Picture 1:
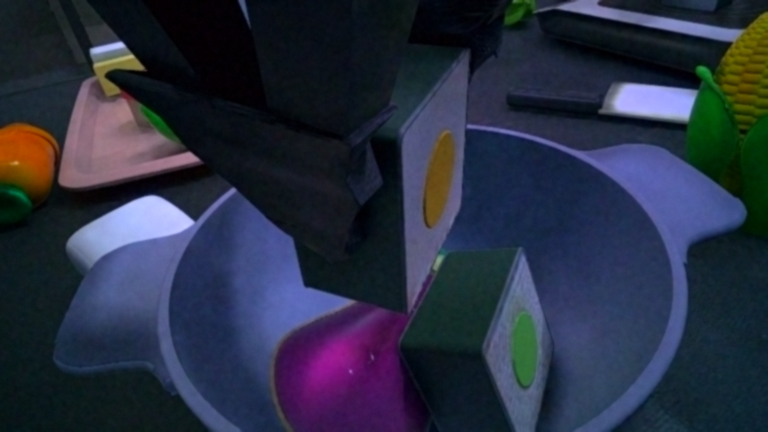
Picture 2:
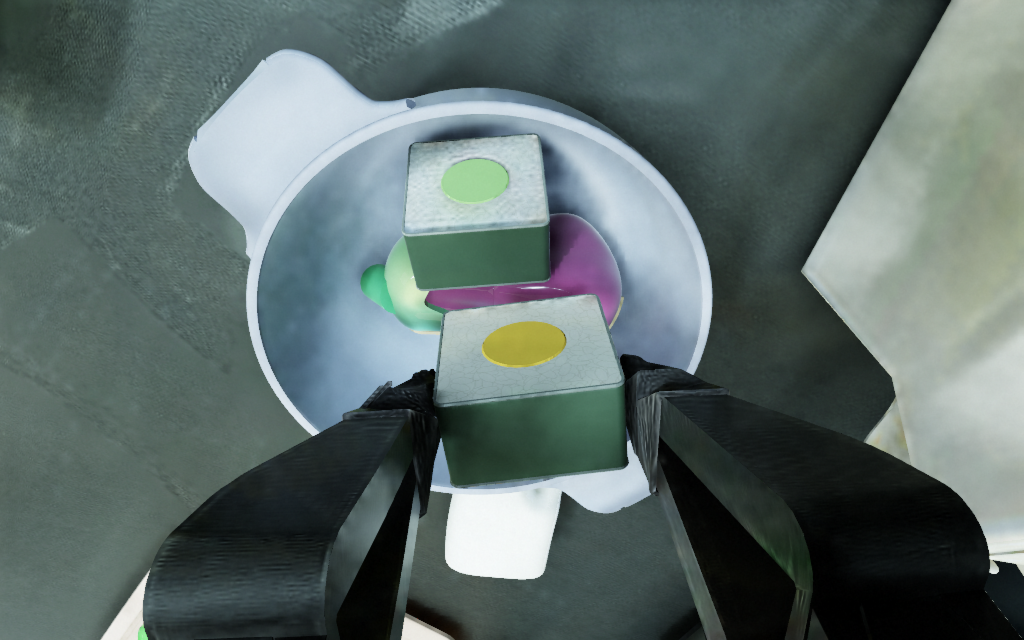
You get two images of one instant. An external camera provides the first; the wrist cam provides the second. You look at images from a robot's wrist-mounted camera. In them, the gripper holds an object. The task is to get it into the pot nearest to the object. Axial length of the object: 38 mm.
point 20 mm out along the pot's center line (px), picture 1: (401, 162)

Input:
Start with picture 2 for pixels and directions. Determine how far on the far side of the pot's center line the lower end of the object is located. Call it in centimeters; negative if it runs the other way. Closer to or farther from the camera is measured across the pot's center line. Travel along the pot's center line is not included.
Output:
-0.1

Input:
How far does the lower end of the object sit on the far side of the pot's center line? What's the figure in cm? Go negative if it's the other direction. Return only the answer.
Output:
-0.1
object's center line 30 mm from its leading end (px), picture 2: (532, 414)
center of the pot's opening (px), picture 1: (407, 234)
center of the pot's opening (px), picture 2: (483, 333)

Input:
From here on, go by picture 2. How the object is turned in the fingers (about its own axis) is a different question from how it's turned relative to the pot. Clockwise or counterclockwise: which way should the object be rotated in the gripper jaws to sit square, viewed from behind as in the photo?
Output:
Clockwise

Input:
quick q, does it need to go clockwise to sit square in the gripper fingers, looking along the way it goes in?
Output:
yes
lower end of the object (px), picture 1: (390, 244)
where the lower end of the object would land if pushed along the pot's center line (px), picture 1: (393, 262)
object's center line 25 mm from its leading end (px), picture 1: (384, 143)

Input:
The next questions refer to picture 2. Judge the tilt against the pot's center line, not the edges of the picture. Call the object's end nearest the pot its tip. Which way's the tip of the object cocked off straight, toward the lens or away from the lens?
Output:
Away

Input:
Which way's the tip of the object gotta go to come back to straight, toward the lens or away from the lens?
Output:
Toward
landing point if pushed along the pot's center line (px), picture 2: (523, 328)
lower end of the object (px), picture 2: (524, 339)
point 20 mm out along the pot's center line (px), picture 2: (483, 382)
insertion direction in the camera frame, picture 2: [-0.03, -0.54, 0.84]
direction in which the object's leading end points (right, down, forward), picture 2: [-0.04, -0.49, 0.87]

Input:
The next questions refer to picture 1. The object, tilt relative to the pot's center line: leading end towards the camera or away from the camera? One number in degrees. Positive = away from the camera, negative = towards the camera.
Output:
1.7

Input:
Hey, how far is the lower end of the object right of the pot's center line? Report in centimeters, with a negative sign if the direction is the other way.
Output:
-0.4

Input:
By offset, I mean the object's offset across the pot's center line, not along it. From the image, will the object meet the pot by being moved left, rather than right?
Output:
No

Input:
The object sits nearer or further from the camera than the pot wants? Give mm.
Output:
Nearer, 9 mm.

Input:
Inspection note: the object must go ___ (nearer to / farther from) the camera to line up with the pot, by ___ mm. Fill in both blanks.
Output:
Farther from, 9 mm
